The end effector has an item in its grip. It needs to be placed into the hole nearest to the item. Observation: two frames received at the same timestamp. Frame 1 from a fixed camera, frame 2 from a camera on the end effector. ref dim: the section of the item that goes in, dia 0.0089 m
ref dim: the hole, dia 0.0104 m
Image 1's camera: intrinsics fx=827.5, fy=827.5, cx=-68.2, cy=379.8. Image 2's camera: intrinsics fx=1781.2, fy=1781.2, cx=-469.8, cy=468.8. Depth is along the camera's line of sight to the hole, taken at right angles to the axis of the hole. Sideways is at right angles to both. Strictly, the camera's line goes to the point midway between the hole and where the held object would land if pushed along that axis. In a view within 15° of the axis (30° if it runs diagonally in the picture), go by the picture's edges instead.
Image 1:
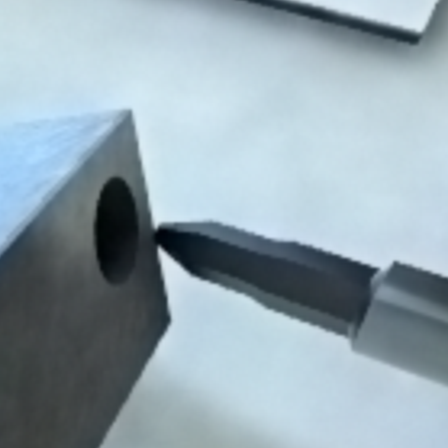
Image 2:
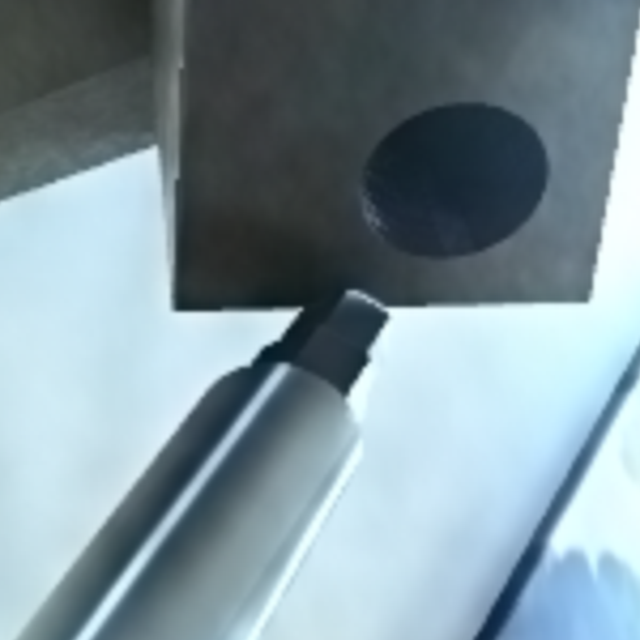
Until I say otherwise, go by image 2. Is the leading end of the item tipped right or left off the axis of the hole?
right

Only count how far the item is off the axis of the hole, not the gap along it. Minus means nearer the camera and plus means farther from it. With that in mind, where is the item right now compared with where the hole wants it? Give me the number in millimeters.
+6.4 mm

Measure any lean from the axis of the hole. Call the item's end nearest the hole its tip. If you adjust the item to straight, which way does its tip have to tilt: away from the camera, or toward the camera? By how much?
Toward the camera, 14.7 degrees

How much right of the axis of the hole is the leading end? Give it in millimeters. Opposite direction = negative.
-6.9

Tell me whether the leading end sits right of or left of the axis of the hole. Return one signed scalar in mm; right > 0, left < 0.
-6.9
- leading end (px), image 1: (157, 232)
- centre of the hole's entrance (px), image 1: (117, 232)
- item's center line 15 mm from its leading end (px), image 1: (301, 282)
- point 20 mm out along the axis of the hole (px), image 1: (350, 220)
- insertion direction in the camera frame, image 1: [-0.81, -0.05, 0.58]
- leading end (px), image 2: (362, 306)
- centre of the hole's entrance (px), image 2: (452, 182)
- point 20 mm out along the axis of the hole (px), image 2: (515, 349)
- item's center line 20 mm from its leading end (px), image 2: (282, 425)
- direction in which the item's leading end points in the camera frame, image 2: [0.56, -0.40, 0.72]
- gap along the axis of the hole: 0.4 mm
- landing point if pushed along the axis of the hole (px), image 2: (361, 303)
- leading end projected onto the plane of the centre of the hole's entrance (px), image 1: (153, 233)
